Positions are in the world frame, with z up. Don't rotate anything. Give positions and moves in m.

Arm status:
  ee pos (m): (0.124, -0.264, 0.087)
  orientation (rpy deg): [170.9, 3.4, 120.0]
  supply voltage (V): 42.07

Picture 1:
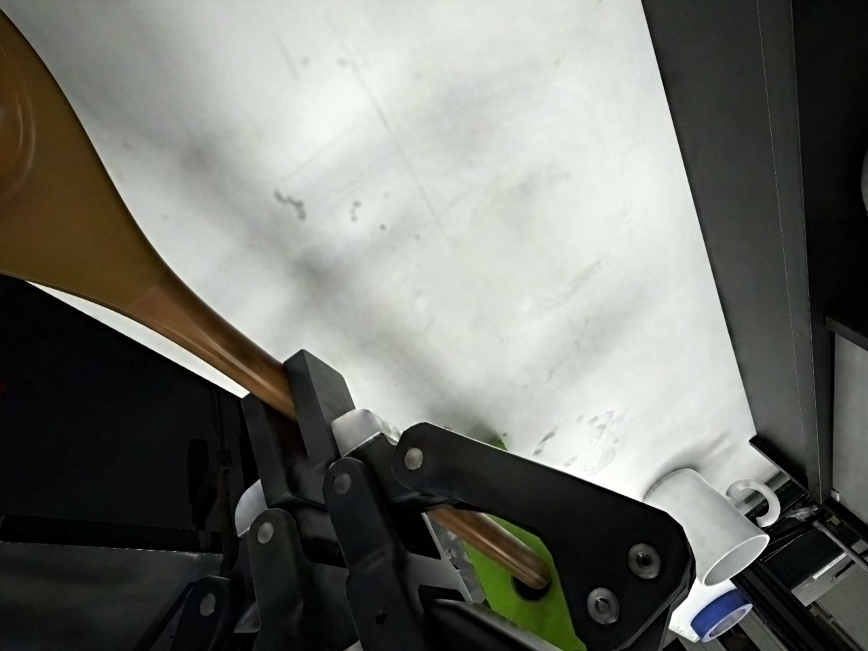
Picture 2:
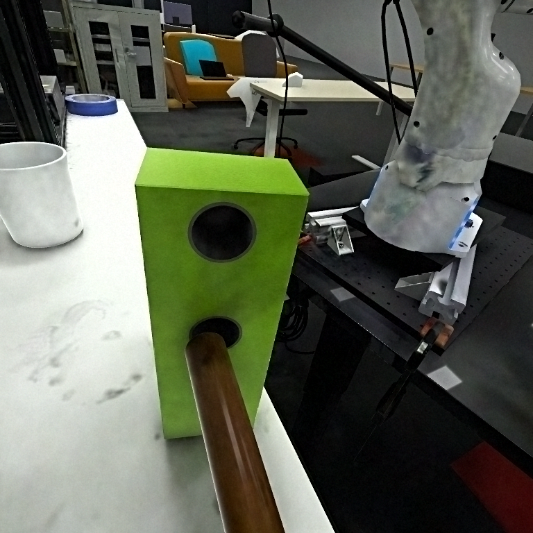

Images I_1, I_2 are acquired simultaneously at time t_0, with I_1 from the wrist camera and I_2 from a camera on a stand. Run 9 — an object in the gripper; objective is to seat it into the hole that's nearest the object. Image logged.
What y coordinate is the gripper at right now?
-0.264 m
